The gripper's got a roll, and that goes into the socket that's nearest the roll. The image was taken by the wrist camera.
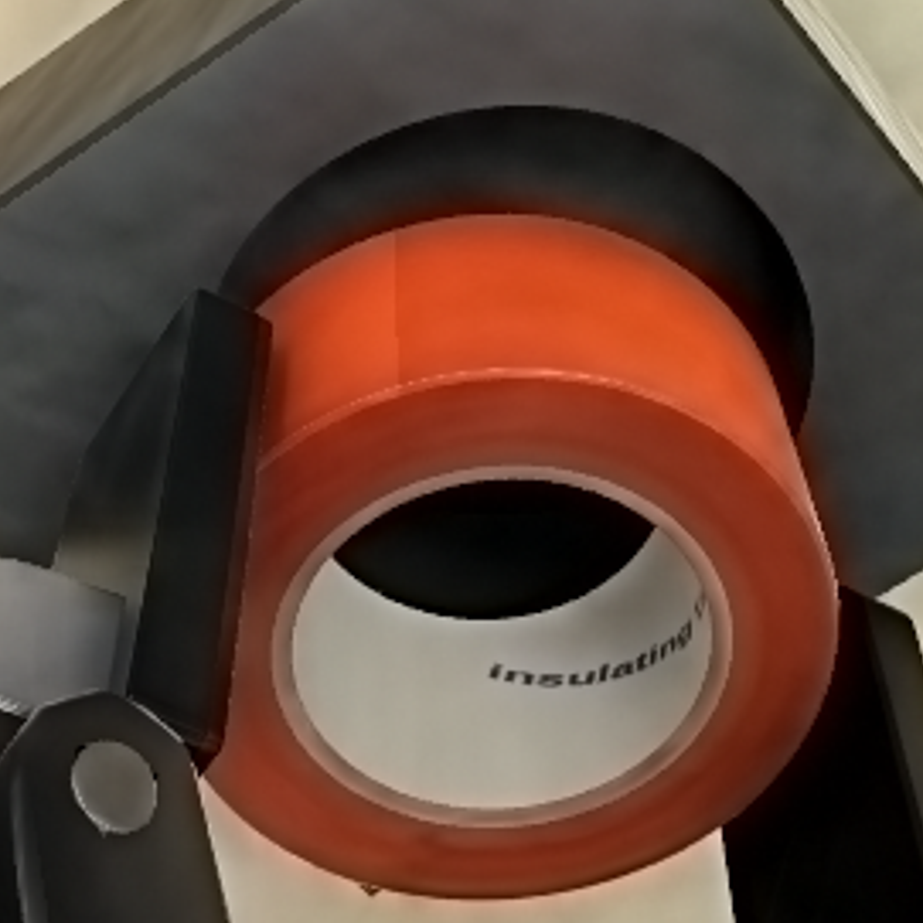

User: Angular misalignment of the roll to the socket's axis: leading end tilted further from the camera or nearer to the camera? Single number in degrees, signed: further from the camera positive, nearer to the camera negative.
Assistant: 0
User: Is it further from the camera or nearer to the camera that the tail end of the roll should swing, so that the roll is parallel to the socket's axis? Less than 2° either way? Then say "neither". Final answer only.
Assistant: neither
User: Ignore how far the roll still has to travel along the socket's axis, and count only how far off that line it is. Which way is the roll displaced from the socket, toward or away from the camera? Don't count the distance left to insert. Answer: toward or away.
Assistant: away
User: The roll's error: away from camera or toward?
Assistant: Away from the camera.
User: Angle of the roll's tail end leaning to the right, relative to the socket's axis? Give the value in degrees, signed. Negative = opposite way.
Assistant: 1
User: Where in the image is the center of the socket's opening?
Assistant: [512, 374]
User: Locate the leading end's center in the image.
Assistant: [486, 470]
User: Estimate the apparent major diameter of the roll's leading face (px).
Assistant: 603 px
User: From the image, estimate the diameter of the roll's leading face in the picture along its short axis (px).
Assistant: 486 px
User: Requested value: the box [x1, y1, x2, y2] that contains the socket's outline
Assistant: [203, 107, 813, 610]
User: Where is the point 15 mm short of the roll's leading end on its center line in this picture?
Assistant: [500, 608]
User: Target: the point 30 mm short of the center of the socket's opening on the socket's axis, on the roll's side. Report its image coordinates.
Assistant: [543, 658]
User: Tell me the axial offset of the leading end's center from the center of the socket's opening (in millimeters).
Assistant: 4 mm
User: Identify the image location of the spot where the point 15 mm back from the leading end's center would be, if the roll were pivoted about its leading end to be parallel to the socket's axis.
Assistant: [498, 609]
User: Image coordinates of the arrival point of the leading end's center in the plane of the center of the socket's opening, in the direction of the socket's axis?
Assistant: [484, 438]
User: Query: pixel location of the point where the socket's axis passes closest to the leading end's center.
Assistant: [515, 405]
